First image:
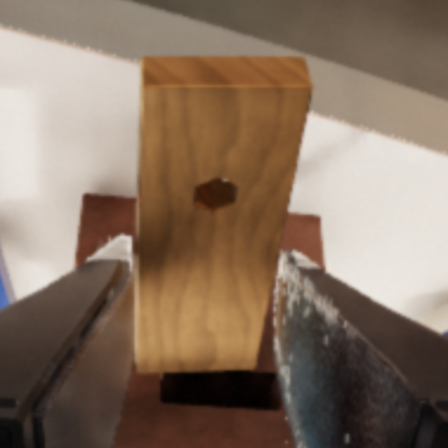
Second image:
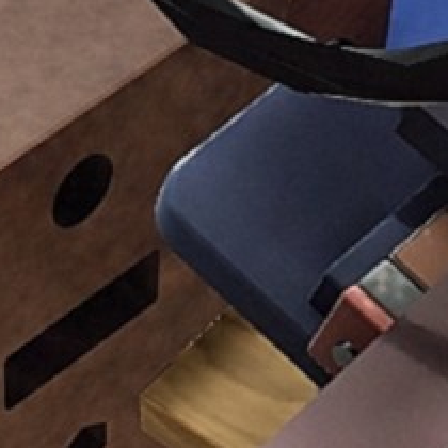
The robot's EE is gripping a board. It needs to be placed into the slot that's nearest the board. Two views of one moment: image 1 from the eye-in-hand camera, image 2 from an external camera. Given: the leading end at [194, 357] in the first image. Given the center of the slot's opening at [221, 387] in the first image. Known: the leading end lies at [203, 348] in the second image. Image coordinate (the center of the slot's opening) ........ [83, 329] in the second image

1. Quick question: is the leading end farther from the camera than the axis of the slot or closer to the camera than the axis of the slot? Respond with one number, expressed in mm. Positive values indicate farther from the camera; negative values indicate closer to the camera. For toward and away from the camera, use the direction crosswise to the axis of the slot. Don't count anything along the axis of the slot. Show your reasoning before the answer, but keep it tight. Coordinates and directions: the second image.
The second image: leading end at [203, 348], slot at [83, 329]
The first image: leading end at [194, 357], slot at [221, 387]
Let g be the gap along the axis, d the offset away from the second image's camera, and s the offset downward in the second image
s ≈ -7.1 mm
In the second image it looks 13.9 mm out along the axis: 0.88 g + 0.48 d + 0.01 s = 13.9
In the first image it looks -7.3 mm across the axis (right is positive): -0.74 d + 0.67 s = -7.3
Solving: g = 14.0 mm, d = 3.4 mm
Answer: 3.4
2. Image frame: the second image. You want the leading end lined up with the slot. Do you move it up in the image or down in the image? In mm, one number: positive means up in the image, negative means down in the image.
-7.1
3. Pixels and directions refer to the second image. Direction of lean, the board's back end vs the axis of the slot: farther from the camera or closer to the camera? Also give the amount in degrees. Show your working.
If it were straight, the board would be seen about 64° from end-on
It's seen about 66° from end-on
Its back end leans 66 - 64 = 2° farther from the camera, so its leading end points closer to the camera
Answer: 2° farther
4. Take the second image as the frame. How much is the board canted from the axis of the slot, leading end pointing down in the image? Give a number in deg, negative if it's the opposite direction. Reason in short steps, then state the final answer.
Leading end at [203, 348]
10 mm back along its center line: [264, 387]
If it were straight, that would be at [260, 389]
The difference has a component of 4.0 px up in the image
At about 7.94 px/mm, that's 4.0 / 7.94 = 0.5 mm
Its back end leans asin(0.5 / 10) = 3° that way, so its leading end points down in the image
Answer: 3
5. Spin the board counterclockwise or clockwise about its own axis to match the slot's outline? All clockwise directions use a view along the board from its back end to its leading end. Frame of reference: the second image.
clockwise
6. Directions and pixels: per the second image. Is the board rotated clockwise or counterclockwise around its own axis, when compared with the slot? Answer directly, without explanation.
counterclockwise
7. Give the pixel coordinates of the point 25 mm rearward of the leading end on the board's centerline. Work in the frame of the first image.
[202, 288]
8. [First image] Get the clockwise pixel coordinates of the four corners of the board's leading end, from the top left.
[134, 344], [251, 340], [255, 370], [136, 375]
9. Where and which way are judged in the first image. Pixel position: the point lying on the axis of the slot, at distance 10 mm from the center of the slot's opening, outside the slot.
[227, 365]
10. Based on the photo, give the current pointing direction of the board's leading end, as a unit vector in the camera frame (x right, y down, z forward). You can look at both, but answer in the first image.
[-0.12, 0.62, 0.78]
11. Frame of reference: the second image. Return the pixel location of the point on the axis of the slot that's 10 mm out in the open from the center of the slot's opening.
[137, 369]
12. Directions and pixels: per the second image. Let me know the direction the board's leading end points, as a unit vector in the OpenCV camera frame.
[-0.73, -0.52, 0.44]
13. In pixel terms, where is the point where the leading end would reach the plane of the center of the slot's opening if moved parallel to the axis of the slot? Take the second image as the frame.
[125, 292]
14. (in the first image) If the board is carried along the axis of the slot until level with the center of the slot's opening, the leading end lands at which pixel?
[187, 389]
